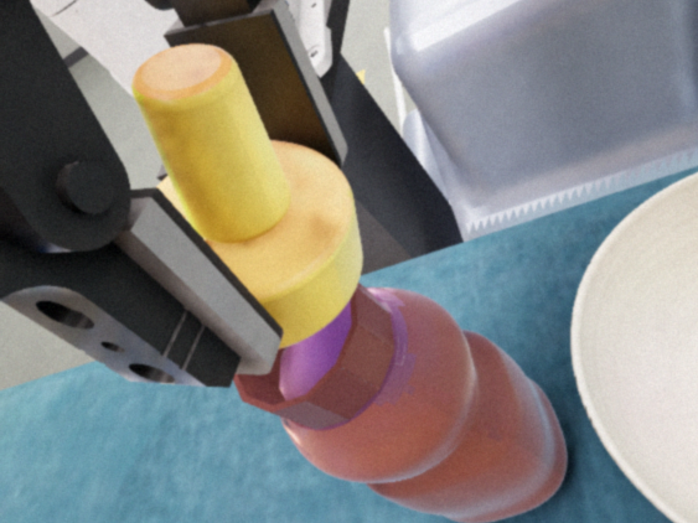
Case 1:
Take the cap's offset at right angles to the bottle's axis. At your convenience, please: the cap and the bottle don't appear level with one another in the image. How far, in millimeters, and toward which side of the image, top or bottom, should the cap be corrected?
Toward the bottom, 8.4 mm
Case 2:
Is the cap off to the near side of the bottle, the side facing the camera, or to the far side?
far
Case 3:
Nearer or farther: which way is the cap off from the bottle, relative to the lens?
Farther
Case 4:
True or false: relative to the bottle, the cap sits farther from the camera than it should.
True
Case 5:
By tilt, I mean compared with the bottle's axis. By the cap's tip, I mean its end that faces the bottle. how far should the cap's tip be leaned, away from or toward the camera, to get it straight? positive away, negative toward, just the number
-20°
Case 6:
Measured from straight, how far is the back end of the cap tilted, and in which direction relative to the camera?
20°, toward the camera
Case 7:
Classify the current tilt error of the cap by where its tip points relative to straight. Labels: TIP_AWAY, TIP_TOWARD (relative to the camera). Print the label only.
TIP_AWAY
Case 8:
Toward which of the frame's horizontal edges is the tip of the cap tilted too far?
Toward the bottom edge
